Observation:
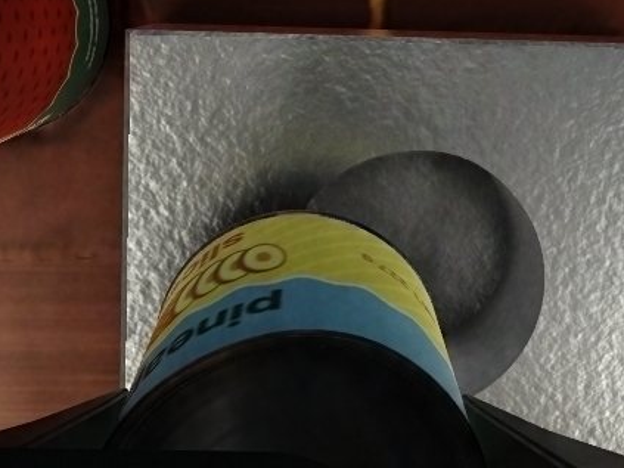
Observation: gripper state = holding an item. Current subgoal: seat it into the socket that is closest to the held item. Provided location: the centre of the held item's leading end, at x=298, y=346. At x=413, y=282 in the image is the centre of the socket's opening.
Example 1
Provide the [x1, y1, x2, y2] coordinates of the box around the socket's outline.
[280, 151, 544, 411]
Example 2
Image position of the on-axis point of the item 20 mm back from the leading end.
x=295, y=398
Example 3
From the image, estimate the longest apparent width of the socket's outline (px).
267 px
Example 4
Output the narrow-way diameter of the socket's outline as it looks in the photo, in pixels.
257 px
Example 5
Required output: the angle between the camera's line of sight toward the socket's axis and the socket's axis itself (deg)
22°
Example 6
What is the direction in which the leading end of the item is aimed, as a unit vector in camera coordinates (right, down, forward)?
[-0.02, -0.13, 0.99]
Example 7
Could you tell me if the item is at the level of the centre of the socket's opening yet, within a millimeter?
no
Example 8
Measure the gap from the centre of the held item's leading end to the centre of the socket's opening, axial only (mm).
13.6 mm
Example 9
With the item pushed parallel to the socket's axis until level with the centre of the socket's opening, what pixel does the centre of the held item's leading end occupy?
x=299, y=320
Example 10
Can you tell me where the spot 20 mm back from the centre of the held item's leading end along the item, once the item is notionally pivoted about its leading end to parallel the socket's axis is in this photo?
x=298, y=391
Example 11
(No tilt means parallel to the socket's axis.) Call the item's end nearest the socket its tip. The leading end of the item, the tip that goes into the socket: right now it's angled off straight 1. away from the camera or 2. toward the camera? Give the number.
2
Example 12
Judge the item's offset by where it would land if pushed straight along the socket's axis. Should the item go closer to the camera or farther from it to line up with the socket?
Closer
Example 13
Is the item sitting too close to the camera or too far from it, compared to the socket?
Too far
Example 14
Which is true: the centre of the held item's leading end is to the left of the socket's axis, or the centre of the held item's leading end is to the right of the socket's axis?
left
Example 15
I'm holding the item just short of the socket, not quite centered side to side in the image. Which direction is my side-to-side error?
Leftward.
